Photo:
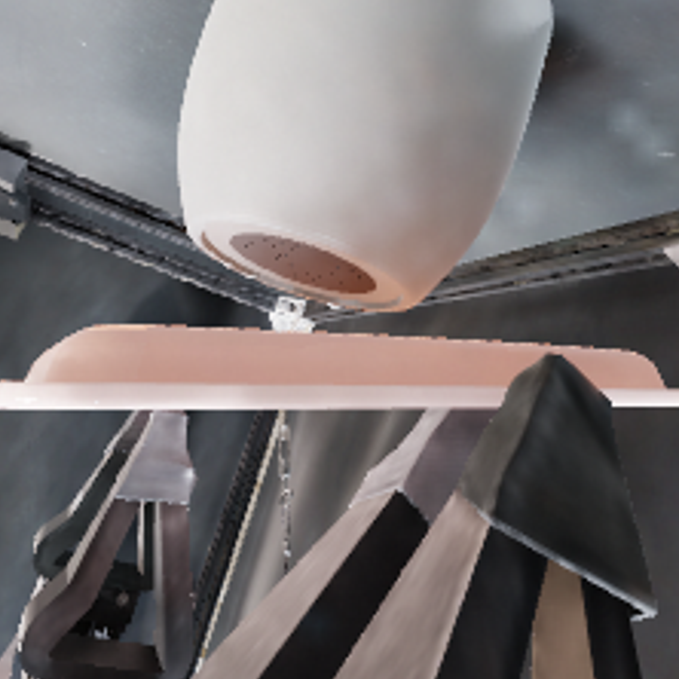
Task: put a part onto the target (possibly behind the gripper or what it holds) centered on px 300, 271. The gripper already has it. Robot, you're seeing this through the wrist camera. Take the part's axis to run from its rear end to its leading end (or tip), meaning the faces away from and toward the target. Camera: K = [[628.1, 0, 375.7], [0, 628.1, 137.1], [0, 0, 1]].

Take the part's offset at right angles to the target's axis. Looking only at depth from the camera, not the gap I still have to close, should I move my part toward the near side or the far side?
Toward the near side.
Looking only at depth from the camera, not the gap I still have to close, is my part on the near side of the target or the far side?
It's on the far side.
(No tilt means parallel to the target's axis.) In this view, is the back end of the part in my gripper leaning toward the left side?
No
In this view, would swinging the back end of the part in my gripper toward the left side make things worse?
No
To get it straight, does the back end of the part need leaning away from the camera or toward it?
Toward the camera
